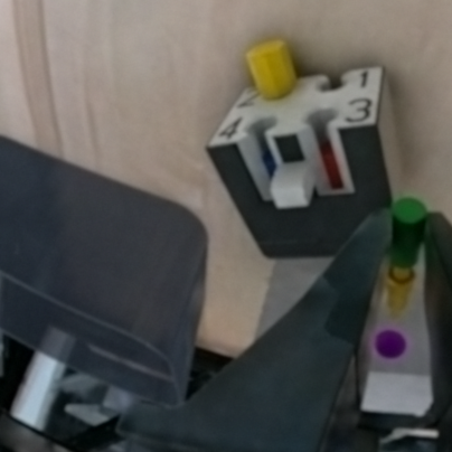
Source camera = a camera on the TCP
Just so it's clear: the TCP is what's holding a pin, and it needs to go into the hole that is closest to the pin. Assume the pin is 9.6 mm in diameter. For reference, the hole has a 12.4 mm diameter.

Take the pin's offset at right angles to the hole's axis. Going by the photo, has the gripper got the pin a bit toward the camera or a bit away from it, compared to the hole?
A bit toward the camera, 2.0 mm.

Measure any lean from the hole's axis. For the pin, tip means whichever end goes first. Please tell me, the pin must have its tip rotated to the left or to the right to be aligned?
To the left.

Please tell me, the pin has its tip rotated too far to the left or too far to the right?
Too far to the right.

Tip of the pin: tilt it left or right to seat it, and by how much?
Left by 4°

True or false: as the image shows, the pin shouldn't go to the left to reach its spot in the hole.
True
